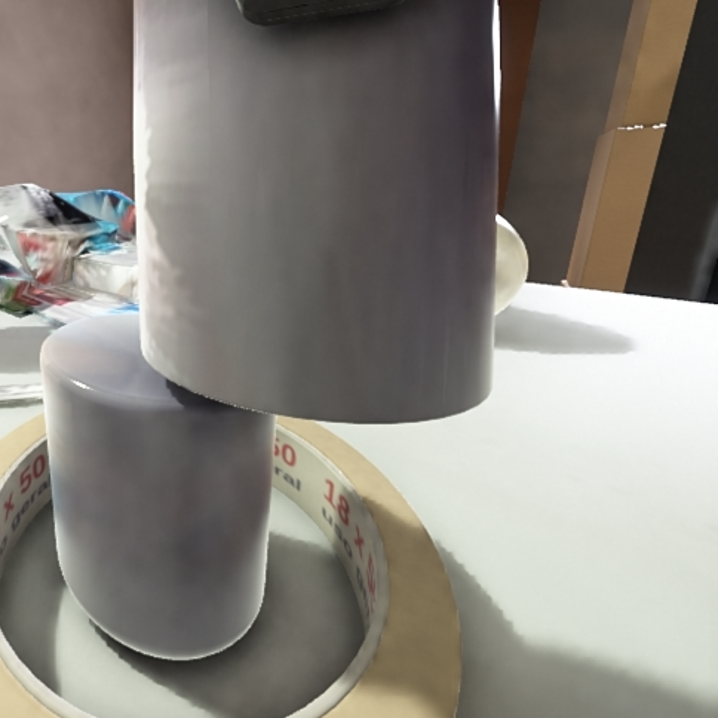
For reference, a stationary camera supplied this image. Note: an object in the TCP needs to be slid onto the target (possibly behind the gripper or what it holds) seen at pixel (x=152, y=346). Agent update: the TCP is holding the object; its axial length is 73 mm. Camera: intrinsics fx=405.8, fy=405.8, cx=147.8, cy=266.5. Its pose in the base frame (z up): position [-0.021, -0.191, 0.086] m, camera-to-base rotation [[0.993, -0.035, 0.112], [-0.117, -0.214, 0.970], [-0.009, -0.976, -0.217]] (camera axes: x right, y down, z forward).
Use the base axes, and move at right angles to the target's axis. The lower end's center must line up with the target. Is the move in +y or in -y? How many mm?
17.5 mm +y
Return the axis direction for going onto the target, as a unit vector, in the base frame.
[0.00, 0.00, -1.00]
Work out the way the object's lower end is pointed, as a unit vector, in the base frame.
[0.05, -0.04, -1.00]
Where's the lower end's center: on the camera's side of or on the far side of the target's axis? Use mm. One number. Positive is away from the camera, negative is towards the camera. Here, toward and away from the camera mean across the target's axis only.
-11.5
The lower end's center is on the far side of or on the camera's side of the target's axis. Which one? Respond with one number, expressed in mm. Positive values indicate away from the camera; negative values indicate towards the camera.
-11.5
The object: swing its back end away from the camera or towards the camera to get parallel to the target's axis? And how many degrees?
2° towards
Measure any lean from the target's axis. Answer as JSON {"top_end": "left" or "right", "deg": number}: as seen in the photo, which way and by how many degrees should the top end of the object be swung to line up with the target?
{"top_end": "right", "deg": 4}
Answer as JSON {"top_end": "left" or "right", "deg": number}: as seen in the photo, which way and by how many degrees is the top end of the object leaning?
{"top_end": "left", "deg": 4}
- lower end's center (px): [287, 350]
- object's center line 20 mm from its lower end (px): [286, 223]
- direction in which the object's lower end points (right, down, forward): [0.07, 0.98, 0.18]
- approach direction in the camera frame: [0.01, 0.98, 0.22]
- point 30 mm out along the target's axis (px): [151, 192]
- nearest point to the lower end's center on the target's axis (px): [152, 318]
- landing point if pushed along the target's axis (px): [285, 383]
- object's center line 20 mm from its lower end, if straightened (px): [296, 223]
